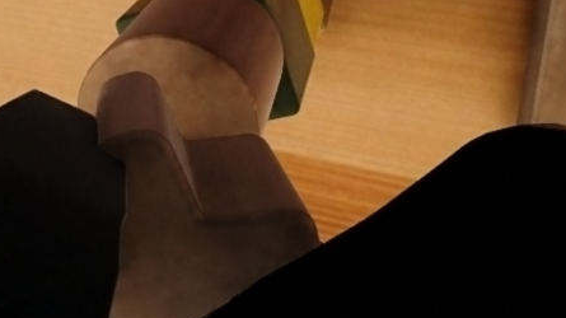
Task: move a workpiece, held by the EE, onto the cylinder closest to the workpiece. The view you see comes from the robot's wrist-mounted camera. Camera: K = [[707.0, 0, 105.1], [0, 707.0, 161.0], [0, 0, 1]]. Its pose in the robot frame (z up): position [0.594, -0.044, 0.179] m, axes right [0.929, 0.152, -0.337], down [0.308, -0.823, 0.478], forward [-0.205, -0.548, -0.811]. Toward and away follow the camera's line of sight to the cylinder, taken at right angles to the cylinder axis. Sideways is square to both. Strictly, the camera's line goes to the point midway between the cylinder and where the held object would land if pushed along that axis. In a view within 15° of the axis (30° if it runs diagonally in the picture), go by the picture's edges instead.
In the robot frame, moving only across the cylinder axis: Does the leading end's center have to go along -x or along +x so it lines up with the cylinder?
-x
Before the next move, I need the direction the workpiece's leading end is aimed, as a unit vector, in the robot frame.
[-0.29, -0.21, -0.93]
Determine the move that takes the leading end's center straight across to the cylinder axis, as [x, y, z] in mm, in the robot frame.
[-2.8, 1.3, 0.0]
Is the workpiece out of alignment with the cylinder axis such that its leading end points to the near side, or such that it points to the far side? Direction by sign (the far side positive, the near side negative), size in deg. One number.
17
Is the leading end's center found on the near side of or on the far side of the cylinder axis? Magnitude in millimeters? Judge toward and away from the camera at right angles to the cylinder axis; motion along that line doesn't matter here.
Far side, 0.6 mm
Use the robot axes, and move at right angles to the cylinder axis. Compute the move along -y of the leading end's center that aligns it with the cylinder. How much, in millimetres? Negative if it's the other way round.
-1.3
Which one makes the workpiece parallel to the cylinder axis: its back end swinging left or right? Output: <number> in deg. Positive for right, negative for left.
-13
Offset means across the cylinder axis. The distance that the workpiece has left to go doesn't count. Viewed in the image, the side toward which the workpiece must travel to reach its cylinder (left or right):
Left
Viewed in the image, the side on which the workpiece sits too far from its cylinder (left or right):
Right
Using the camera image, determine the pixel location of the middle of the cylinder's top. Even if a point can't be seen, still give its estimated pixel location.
(163, 127)
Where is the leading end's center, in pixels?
(154, 185)
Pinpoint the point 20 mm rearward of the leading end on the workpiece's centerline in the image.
(163, 258)
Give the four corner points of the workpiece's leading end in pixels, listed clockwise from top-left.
(118, 56), (288, 151), (186, 299), (25, 218)
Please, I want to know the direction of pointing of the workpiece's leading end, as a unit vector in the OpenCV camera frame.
[0.02, -0.36, 0.93]
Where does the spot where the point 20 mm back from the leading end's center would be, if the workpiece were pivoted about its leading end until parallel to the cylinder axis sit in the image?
(103, 276)
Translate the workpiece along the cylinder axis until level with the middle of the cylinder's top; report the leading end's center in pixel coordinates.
(179, 140)
